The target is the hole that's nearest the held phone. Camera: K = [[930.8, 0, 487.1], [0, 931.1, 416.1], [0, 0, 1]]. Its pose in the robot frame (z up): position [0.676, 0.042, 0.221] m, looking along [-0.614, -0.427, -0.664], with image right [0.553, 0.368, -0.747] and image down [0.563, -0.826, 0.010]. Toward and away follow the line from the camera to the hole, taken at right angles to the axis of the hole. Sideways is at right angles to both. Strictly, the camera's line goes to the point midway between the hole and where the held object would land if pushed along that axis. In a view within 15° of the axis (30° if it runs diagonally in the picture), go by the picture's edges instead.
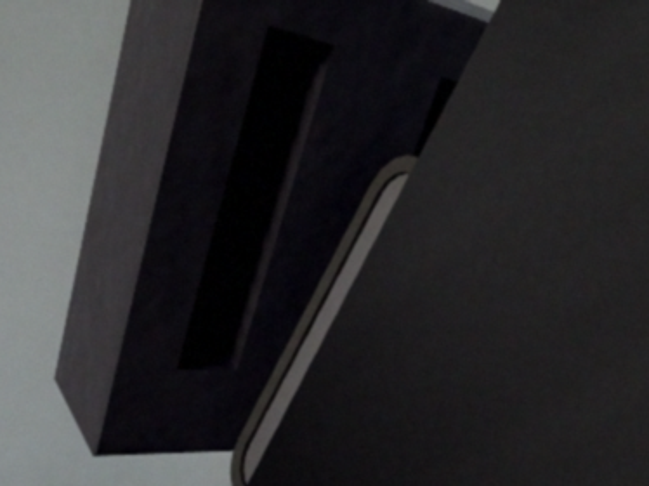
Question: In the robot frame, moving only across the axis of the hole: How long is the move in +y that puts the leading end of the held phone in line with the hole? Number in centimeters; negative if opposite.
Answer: 0.65
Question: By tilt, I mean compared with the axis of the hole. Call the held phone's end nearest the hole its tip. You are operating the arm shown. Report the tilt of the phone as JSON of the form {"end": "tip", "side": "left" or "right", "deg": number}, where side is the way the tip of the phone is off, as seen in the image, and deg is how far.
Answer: {"end": "tip", "side": "left", "deg": 4}
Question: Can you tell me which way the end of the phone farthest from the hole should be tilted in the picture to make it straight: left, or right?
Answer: Left
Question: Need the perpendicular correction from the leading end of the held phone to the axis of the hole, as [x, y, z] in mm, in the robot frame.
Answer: [0.0, 6.5, 2.7]
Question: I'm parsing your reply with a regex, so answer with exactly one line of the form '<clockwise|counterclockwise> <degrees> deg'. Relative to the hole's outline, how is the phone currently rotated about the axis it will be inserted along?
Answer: clockwise 14 deg
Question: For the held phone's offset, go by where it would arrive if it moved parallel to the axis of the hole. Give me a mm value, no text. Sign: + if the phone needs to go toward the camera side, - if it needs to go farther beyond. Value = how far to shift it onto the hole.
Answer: 6.0
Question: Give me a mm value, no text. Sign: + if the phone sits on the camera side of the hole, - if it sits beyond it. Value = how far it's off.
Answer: -6.0
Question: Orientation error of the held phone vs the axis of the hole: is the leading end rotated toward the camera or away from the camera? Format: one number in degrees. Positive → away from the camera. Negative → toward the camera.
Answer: 1
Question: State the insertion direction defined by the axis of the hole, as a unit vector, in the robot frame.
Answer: [-1.00, 0.00, 0.00]
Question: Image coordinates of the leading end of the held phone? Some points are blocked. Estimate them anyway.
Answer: (323, 323)
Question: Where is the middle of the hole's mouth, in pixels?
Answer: (250, 217)
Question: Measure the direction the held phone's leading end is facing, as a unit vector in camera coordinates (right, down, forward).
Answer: [-0.60, -0.51, 0.62]
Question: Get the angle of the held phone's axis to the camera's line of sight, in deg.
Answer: 41°
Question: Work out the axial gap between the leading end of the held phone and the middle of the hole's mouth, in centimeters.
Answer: 3.51 cm
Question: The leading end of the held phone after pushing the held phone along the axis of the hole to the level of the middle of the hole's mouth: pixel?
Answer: (254, 244)
